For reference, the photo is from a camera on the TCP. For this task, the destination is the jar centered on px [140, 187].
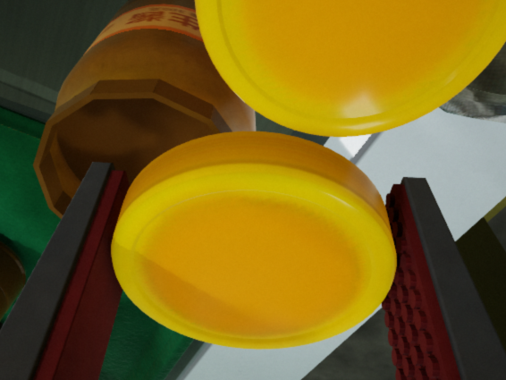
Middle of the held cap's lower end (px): (251, 239)
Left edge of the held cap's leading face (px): (121, 217)
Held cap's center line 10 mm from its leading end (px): (250, 275)
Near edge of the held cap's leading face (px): (284, 134)
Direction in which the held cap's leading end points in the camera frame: [0.07, -0.63, 0.77]
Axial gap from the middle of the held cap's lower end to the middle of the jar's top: 13 mm
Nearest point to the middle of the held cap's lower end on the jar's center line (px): (128, 223)
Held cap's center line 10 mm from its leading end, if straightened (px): (251, 274)
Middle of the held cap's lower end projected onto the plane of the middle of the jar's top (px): (251, 201)

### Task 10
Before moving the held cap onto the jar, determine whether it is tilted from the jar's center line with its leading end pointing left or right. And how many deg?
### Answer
1 deg right

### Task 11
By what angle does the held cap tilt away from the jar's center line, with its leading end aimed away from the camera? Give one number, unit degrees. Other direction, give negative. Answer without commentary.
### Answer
-4

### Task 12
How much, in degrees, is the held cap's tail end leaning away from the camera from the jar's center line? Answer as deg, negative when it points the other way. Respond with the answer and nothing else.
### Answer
4
